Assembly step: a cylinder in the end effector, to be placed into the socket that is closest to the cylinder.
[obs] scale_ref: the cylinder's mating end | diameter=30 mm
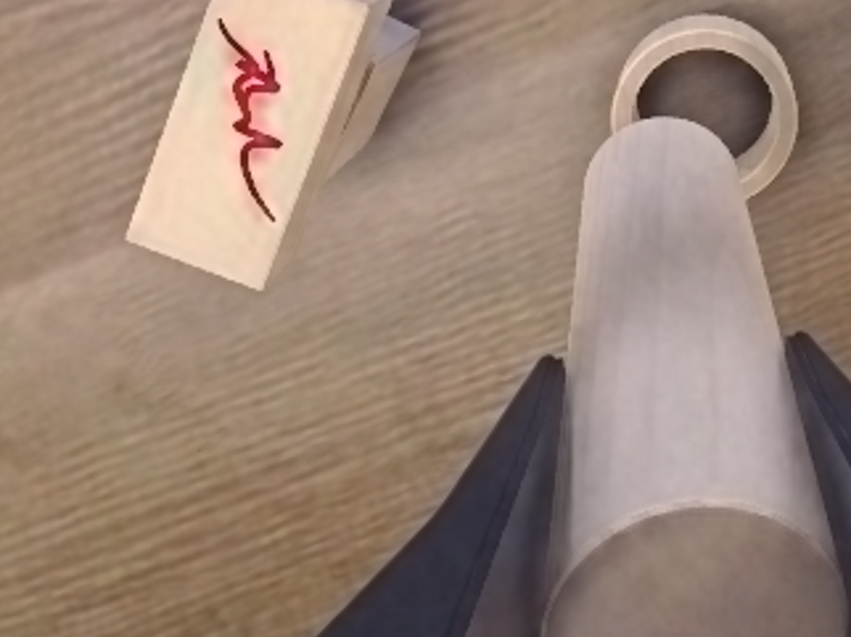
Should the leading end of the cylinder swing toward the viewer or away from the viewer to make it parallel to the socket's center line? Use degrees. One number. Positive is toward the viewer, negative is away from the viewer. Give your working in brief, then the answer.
Leading end at [662, 190]
50 mm back along its center line: [674, 360]
If it were straight, that would be at [645, 335]
The difference has a component of 24.4 px away from the viewer
At about 6.78 px/mm, that's 24.4 / 6.78 = 3.6 mm
Its rear end leans asin(3.6 / 50) = 4° that way, so its leading end points toward the viewer
Answer: -4

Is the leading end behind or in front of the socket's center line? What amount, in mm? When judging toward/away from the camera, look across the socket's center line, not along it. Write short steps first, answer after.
Leading end at [662, 190], socket at [704, 120]
Gap along the axis ≈ 30.2 mm
Pushed straight in, it lands at [668, 136]
Its miss has a component of 17.5 px away from the viewer
Scale that way ≈ 4.31 px/mm
Offset = 17.5 / 4.31 = 4.1 mm
Answer: 4.1 mm behind

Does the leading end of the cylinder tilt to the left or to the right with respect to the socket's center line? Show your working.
Leading end at [662, 190]
50 mm back along its center line: [674, 360]
If it were straight, that would be at [645, 335]
The difference has a component of 29.9 px to the right
At about 7.18 px/mm, that's 29.9 / 7.18 = 4.2 mm
Its rear end leans asin(4.2 / 50) = 5° that way, so its leading end points to the left
Answer: left

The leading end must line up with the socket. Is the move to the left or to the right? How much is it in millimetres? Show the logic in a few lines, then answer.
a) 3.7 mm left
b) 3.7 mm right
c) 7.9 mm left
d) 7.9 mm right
Leading end at [662, 190], socket at [704, 120]
Gap along the axis ≈ 30.2 mm
Pushed straight in, it lands at [668, 136]
Its miss has a component of 35.0 px to the left
Scale that way ≈ 4.45 px/mm
Offset = 35.0 / 4.45 = 7.9 mm
Answer: d
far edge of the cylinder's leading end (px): [657, 261]
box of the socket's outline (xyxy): [630, 48, 778, 191]
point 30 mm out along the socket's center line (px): [704, 171]
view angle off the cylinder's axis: 27°
